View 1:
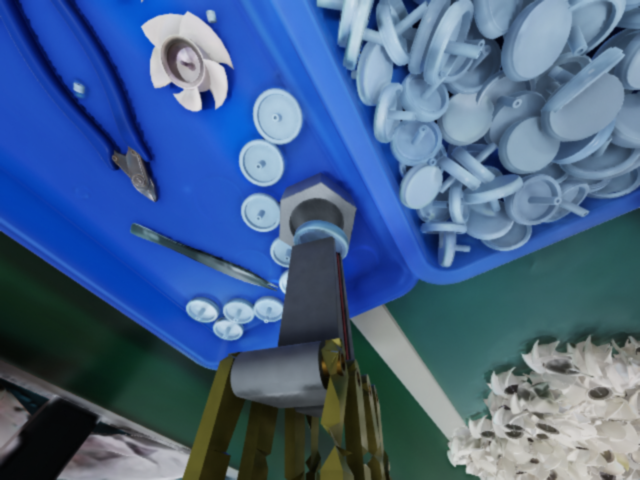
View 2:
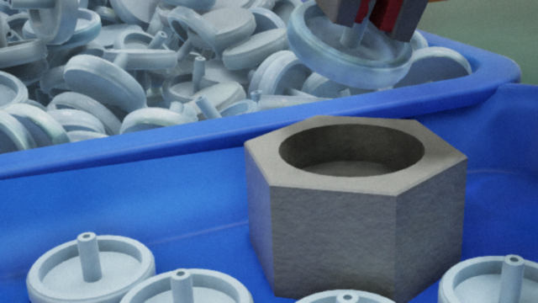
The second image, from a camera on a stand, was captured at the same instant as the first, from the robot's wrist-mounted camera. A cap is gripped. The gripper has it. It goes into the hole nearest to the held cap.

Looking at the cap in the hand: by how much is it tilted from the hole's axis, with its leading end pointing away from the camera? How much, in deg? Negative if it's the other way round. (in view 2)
16

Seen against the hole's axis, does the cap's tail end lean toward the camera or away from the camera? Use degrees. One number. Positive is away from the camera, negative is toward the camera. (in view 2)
-16
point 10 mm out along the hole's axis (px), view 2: (350, 111)
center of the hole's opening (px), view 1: (316, 224)
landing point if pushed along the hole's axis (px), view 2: (345, 143)

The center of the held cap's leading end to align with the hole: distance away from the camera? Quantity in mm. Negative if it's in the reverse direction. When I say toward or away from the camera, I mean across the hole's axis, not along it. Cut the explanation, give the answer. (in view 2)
-3.5
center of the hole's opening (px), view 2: (350, 147)
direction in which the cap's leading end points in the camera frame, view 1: [0.22, -0.74, 0.64]
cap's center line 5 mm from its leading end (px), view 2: (352, 36)
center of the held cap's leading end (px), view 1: (322, 239)
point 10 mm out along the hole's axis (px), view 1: (316, 230)
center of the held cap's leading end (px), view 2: (345, 53)
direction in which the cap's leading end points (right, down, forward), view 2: [-0.26, 0.75, 0.61]
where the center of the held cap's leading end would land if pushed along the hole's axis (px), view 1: (321, 222)
